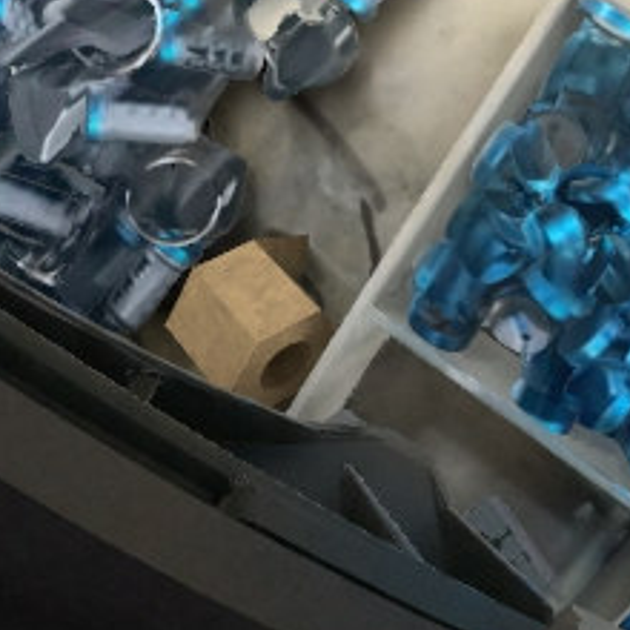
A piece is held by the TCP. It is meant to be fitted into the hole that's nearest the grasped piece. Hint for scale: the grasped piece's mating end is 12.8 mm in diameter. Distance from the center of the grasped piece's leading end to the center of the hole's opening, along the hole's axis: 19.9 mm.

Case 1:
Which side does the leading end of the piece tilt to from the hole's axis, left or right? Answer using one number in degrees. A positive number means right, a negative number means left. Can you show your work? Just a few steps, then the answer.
Leading end at (329, 427)
10 mm back along its center line: (359, 459)
If it were straight, that would be at (358, 459)
The difference has a component of 0.1 px right
At about 4.57 px/mm, that's 0.1 / 4.57 = 0.0 mm
Its rear end leans asin(0.0 / 10) = 0° that way
Answer: 0
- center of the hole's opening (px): (285, 365)
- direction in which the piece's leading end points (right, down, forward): [-0.66, -0.67, 0.35]
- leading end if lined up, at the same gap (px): (338, 424)
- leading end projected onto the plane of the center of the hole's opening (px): (276, 367)
